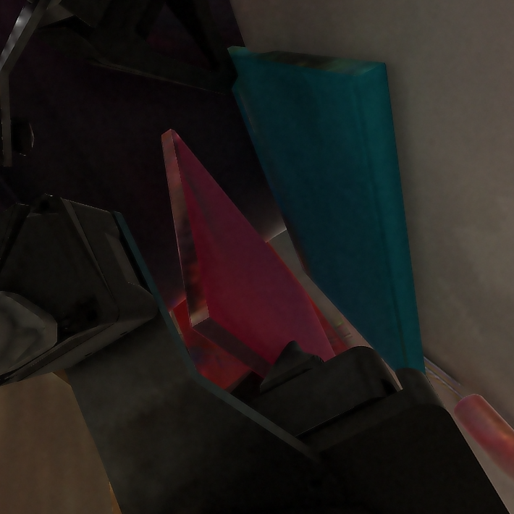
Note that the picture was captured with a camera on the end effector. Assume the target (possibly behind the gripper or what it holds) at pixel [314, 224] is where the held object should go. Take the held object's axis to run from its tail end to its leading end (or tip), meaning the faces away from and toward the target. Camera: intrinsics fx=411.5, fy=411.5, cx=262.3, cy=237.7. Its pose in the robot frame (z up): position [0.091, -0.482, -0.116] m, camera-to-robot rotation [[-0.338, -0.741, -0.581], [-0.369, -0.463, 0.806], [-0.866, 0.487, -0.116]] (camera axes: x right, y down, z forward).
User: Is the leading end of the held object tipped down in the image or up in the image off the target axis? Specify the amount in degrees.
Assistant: 1 degree up

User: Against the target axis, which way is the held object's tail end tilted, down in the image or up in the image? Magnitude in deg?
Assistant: 1 degree down

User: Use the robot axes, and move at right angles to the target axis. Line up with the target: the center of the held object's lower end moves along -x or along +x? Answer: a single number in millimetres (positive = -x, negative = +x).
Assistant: -26.0

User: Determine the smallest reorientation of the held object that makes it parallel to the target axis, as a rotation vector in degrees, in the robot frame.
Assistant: [10, 10, 0]

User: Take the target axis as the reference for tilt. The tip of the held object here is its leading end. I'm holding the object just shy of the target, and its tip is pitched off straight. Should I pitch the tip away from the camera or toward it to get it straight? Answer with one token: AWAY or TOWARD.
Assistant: AWAY

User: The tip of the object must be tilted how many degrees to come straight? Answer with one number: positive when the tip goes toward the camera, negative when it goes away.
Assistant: -14°

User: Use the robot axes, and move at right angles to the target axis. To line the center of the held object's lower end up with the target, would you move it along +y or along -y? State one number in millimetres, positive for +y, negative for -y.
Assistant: +15.0

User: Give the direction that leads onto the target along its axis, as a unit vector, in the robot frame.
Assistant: [0.00, 0.00, -1.00]

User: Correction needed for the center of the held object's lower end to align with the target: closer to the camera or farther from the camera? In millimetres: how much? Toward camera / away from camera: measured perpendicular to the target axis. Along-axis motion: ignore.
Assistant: Can't tell exactly from this view: somewhere between 13.0 mm closer and 2.0 mm closer. I'd look again from closer, or from another side.

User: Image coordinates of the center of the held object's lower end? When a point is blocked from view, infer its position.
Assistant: [283, 296]

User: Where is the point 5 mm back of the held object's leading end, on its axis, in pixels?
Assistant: [276, 300]

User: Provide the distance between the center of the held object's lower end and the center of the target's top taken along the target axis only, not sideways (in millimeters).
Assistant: 39.7

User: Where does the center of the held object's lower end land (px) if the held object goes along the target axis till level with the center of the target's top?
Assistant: [336, 265]

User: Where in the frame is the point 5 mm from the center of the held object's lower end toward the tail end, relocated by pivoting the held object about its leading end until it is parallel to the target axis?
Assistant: [276, 300]
